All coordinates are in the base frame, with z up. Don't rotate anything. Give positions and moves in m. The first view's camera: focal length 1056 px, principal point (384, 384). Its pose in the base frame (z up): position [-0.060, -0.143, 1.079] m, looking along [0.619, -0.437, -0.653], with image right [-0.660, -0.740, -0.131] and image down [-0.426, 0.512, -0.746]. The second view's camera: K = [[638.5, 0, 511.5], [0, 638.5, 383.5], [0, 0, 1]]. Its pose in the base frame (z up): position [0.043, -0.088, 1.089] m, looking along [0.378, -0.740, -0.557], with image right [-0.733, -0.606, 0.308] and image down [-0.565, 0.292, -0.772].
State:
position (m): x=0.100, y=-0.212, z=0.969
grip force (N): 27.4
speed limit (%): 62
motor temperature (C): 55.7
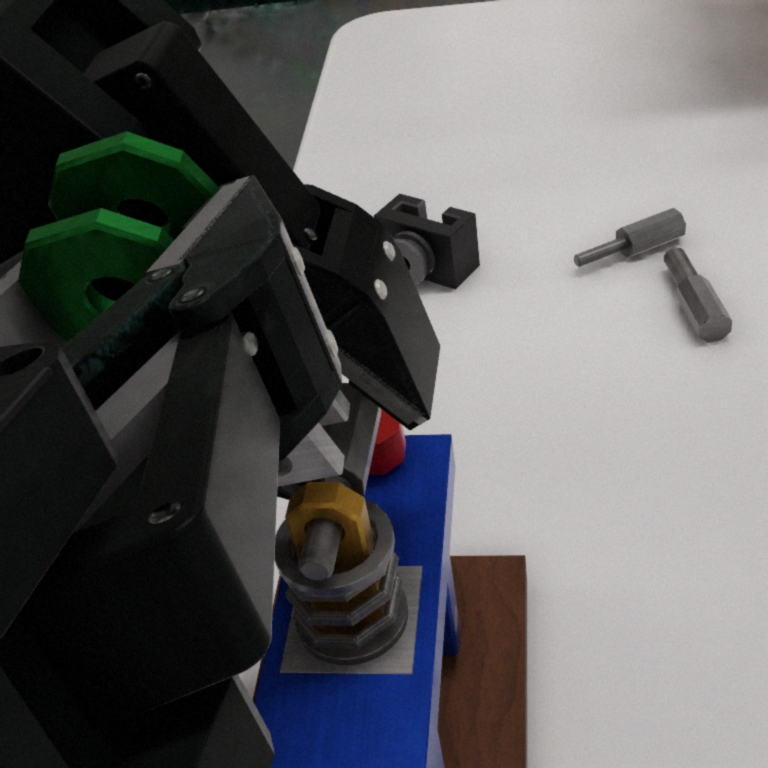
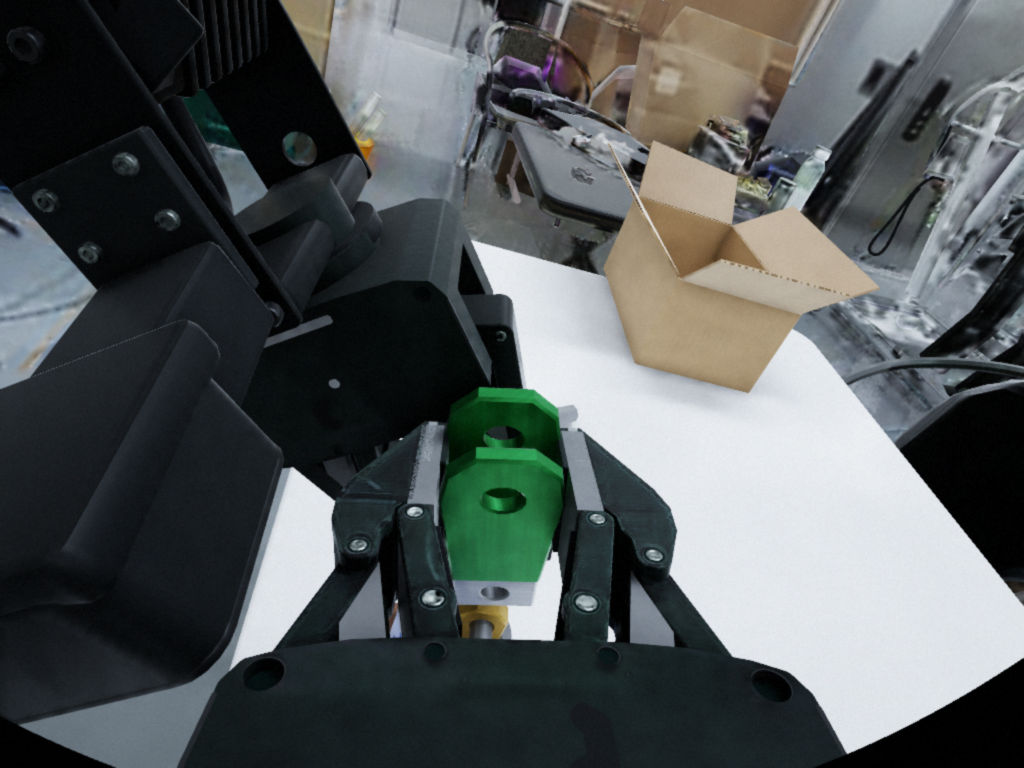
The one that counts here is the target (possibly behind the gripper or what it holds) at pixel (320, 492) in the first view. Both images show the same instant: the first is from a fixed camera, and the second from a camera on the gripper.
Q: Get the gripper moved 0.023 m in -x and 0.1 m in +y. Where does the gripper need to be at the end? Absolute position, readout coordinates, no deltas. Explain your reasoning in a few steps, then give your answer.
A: Now at x=0.100, y=-0.212, z=0.969
Move by x=-0.023, y=0.100, z=0.000
x: 0.100 - 0.023 = 0.077
y: -0.212 + 0.100 = -0.112
z: 0.969 + 0.000 = 0.969
So: x=0.077, y=-0.112, z=0.969
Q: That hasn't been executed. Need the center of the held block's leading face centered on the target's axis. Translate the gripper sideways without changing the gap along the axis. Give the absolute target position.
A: x=0.099, y=-0.215, z=0.969
